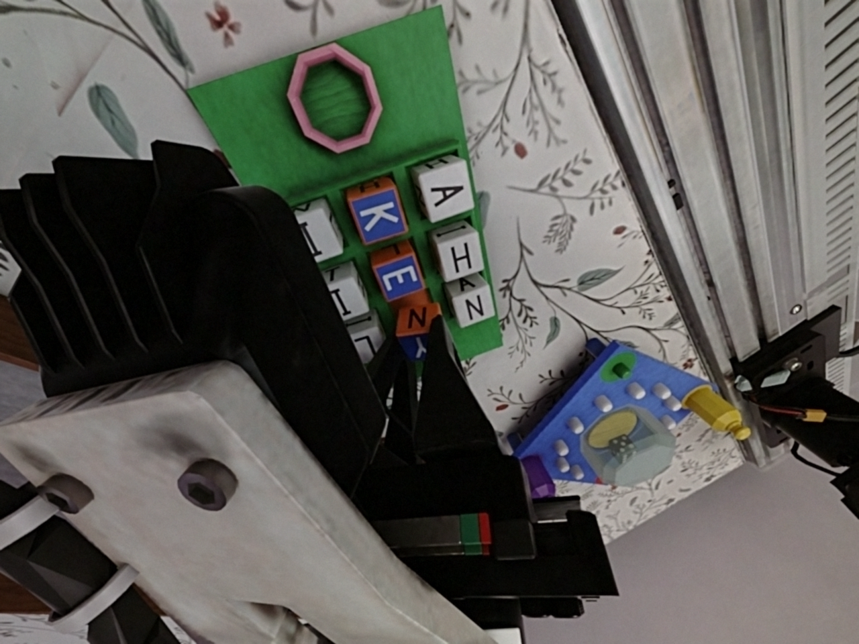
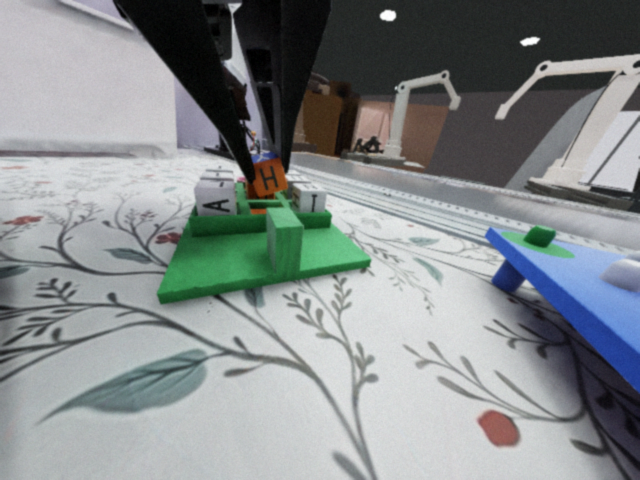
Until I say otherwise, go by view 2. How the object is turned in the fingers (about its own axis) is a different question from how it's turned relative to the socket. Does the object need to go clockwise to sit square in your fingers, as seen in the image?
No

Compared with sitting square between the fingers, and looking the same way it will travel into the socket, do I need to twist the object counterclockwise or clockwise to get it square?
counterclockwise

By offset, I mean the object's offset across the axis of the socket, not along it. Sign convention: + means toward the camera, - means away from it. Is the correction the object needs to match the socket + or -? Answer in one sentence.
The correction is +.

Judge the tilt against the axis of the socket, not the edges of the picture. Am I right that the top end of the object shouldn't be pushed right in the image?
No

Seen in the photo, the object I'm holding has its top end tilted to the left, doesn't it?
Yes

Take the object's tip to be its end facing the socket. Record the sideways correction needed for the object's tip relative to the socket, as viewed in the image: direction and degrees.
Left, 16°

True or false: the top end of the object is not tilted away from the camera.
True

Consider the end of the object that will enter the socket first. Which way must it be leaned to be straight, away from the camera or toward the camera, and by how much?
Toward the camera, 8°

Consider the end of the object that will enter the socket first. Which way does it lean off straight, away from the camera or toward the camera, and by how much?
Away from the camera, 8°

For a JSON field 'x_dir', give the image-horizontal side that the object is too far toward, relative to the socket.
right

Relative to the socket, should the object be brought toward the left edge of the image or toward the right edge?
It should be brought toward the left edge.
